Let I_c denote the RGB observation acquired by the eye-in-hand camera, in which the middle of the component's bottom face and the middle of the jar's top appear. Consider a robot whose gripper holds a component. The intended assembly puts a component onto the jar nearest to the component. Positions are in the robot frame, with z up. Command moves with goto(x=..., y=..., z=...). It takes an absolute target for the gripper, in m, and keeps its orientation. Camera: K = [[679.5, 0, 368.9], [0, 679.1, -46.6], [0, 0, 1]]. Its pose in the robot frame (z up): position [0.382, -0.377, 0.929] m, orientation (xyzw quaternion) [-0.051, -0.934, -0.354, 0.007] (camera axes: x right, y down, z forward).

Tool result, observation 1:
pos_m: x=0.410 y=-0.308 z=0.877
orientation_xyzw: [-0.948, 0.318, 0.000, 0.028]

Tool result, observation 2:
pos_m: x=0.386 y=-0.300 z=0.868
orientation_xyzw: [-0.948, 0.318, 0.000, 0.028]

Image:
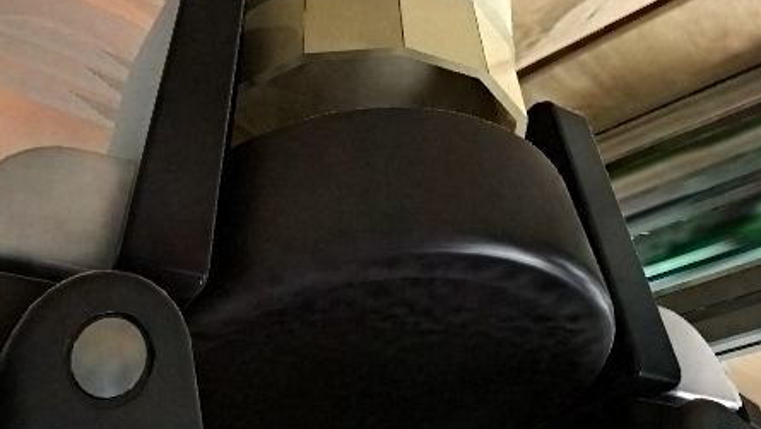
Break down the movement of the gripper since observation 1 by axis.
x=-0.024 y=0.008 z=-0.009

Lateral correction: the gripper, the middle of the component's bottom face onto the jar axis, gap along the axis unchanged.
goto(x=0.386, y=-0.300, z=0.868)
